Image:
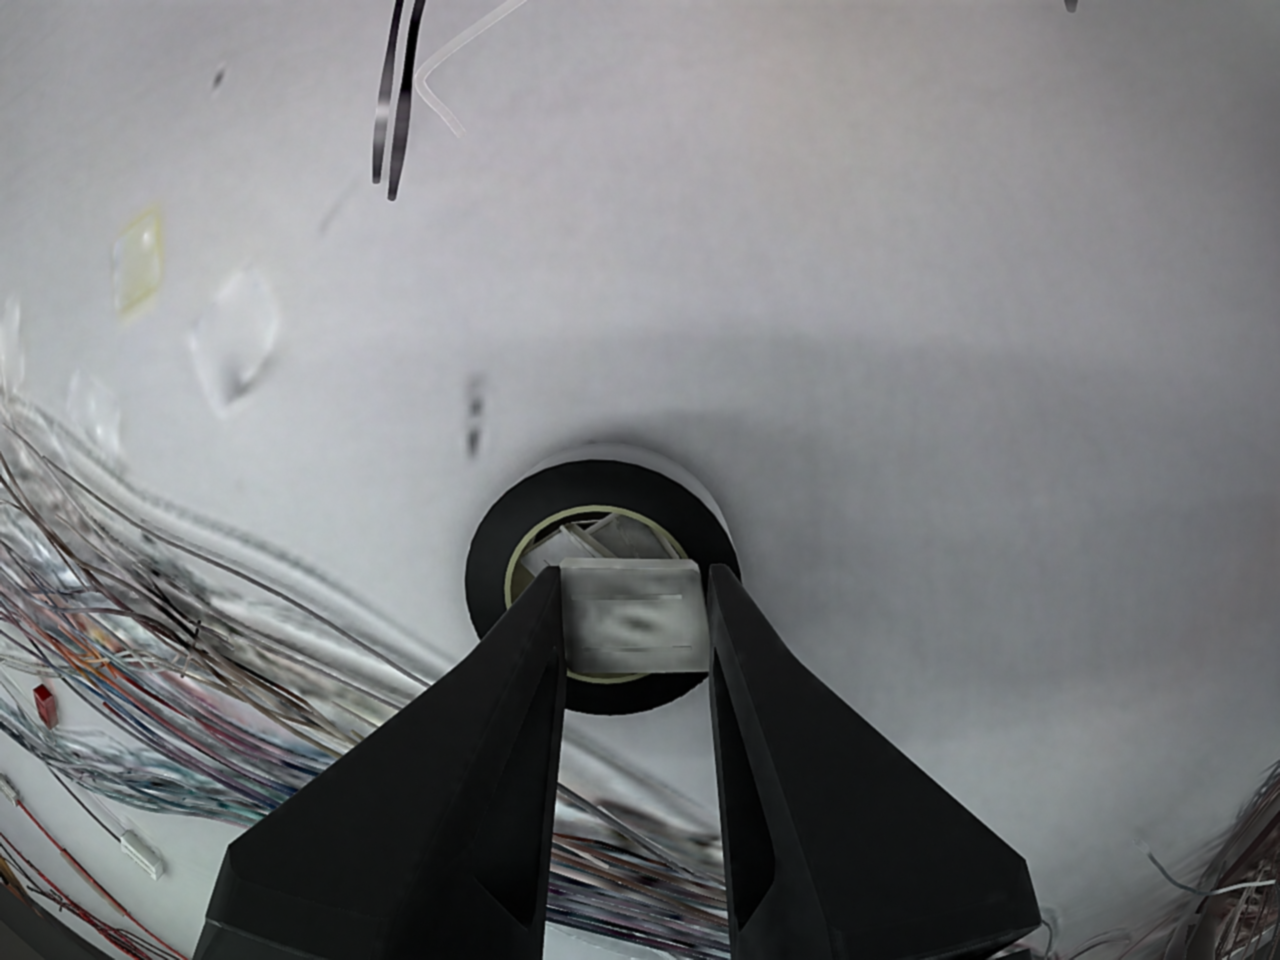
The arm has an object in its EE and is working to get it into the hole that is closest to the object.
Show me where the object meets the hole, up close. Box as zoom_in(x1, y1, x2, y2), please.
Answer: zoom_in(390, 470, 820, 900)
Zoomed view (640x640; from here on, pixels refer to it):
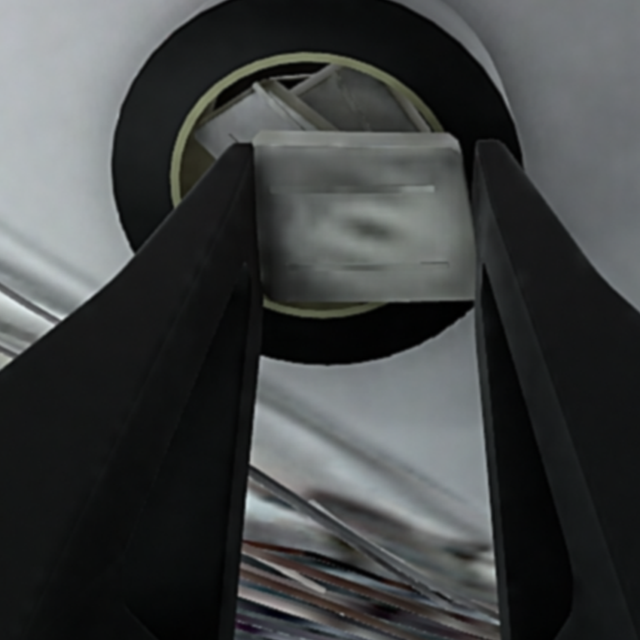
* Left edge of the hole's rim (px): (178, 166)
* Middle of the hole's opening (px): (312, 194)
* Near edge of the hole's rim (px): (335, 63)
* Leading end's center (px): (368, 205)
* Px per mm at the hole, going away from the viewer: 6.7
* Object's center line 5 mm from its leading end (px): (367, 217)
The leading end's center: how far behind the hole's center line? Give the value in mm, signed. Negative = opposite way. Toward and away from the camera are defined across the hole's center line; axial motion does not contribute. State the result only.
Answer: -2
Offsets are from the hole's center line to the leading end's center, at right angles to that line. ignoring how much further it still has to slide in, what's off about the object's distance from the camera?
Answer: it's too close
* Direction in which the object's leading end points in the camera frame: [0.03, -0.07, 1.00]
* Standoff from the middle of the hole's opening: 4 mm
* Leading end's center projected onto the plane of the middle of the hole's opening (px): (369, 193)
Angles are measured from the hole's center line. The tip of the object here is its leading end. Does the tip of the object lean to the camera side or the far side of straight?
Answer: It leans to the far side, by 8°.
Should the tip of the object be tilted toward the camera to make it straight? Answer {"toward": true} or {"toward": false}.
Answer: {"toward": true}
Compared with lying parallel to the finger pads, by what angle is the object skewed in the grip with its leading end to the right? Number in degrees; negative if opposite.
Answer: 0
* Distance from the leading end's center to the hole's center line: 8 mm
